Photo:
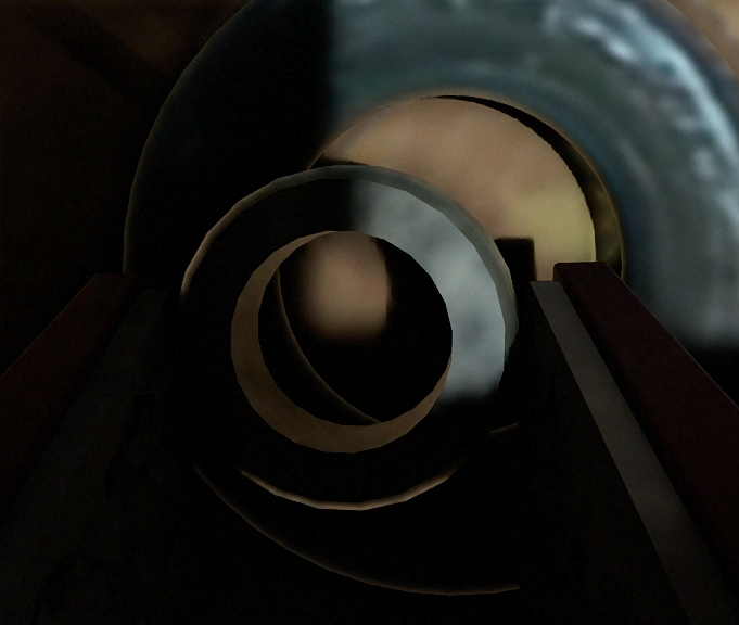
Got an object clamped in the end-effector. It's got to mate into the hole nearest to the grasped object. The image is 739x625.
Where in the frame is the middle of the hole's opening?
(449, 267)
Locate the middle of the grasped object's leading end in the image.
(354, 328)
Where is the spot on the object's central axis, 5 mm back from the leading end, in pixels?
(346, 336)
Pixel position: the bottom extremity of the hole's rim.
(448, 491)
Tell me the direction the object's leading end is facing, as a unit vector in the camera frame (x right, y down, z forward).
[0.12, -0.09, 0.99]
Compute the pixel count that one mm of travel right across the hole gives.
13.7
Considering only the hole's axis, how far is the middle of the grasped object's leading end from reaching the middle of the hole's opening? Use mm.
Can't tell exactly when looking along the axis: roughly 0 to 10 mm. A look from the side would settle it.
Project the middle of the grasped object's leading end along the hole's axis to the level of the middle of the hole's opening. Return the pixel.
(358, 325)
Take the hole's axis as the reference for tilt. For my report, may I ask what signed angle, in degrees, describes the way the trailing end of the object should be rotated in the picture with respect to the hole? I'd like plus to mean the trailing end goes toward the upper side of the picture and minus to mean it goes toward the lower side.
+2°
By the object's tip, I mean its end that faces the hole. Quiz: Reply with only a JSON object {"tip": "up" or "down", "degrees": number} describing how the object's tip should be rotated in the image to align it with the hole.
{"tip": "down", "degrees": 2}
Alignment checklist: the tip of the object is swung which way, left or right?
right
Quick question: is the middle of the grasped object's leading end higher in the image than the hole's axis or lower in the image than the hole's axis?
lower
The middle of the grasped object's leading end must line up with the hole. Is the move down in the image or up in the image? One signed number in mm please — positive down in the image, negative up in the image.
-4
